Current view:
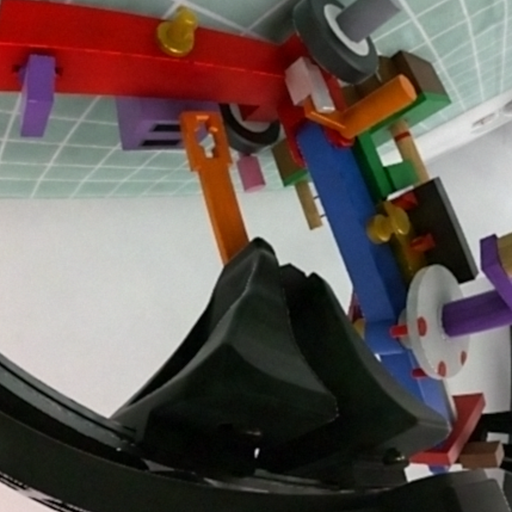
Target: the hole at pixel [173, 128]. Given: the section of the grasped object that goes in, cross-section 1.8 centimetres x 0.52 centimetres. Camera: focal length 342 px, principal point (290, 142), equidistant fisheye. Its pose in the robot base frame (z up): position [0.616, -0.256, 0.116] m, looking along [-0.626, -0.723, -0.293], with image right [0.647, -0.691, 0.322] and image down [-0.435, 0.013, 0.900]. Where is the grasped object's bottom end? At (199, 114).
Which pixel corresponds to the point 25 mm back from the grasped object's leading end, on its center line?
(212, 168)
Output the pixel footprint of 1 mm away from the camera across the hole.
0.9
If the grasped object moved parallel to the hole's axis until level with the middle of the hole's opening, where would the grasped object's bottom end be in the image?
(197, 108)
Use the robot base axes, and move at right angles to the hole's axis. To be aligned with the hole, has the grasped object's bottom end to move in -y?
no
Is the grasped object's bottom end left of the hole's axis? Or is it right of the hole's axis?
right
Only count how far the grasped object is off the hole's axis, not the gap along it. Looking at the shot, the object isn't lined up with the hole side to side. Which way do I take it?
Left
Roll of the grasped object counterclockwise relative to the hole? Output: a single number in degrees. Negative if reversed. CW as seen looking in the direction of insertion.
4.8
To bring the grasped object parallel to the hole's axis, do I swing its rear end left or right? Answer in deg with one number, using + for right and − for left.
1.0
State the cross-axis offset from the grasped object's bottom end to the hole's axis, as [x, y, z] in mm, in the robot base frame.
[-18.2, 3.6, 0.0]
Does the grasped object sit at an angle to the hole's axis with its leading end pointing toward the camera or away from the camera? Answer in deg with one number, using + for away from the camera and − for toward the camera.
0.5
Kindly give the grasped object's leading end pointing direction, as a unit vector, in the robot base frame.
[0.00, -0.02, -1.00]
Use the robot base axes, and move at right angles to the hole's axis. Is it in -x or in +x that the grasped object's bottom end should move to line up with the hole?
-x
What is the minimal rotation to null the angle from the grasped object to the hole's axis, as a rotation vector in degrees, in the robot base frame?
[1, 0, 0]
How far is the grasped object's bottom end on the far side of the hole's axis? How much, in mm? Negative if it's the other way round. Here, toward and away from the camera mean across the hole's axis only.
-13.5
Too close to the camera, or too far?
Too close.
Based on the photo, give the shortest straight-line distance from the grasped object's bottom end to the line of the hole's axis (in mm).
18.6 mm
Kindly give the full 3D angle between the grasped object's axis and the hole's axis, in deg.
1.1 degrees
